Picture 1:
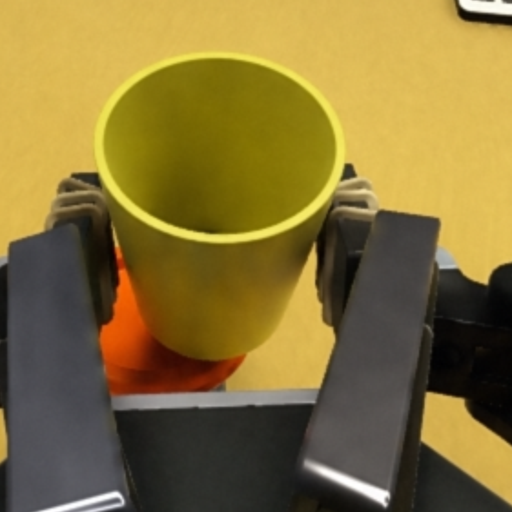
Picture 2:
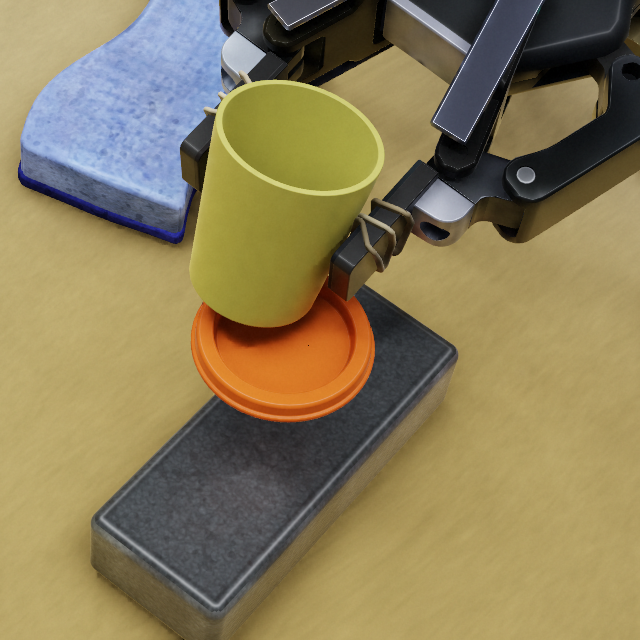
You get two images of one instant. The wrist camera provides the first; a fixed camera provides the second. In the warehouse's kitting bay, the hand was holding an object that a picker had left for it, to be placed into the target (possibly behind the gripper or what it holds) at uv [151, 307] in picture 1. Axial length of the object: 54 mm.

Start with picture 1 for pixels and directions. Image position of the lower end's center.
(211, 294)
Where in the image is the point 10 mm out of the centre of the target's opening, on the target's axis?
(150, 278)
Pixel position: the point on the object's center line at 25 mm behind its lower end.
(215, 233)
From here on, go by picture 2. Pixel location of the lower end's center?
(252, 281)
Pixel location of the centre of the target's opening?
(284, 332)
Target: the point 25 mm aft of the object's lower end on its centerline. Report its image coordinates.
(273, 216)
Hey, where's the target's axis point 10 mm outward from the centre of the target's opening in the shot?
(288, 311)
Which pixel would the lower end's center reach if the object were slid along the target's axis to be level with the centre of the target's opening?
(249, 297)
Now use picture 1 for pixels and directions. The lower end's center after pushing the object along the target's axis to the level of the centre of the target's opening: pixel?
(210, 316)
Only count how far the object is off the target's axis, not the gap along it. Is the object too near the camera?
Yes
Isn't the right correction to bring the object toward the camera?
No
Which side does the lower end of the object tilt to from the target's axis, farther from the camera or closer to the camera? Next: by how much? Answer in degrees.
13° farther
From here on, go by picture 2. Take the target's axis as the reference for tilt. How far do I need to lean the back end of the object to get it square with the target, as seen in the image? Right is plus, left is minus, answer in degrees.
-8°
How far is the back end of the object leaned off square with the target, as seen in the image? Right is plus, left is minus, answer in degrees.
8°
